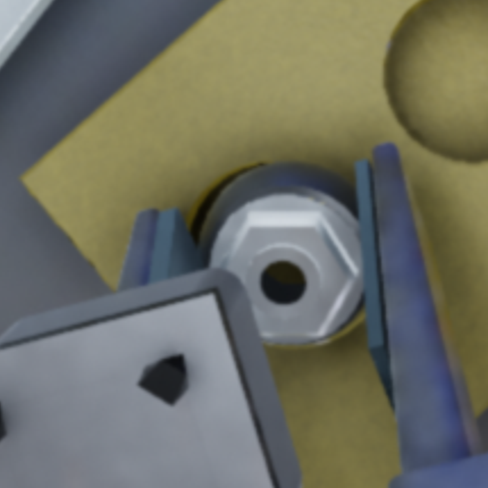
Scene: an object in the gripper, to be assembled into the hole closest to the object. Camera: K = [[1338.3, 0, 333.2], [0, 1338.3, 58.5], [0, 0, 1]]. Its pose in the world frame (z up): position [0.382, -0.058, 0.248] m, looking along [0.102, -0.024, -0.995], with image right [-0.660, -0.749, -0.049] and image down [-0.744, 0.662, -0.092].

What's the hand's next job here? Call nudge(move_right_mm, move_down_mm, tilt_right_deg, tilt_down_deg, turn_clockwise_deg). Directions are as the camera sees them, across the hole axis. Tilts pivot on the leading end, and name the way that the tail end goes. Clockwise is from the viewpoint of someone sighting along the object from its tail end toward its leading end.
nudge(-4.9, 1.0, 2, -16, 0)
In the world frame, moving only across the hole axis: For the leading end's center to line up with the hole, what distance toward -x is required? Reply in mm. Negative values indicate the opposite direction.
-2.5
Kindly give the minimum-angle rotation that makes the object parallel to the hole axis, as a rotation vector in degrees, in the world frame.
[12, 11, 0]
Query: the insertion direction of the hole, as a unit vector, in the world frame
[0.00, 0.00, -1.00]
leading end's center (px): (293, 250)
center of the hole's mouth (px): (269, 253)
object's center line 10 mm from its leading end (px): (286, 271)
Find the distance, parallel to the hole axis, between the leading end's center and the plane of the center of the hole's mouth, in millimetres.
Hard to tell from nearly end-on: roughly 5 to 29 mm. A side view would help.
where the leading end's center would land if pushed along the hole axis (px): (298, 247)
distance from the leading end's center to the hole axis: 5.0 mm
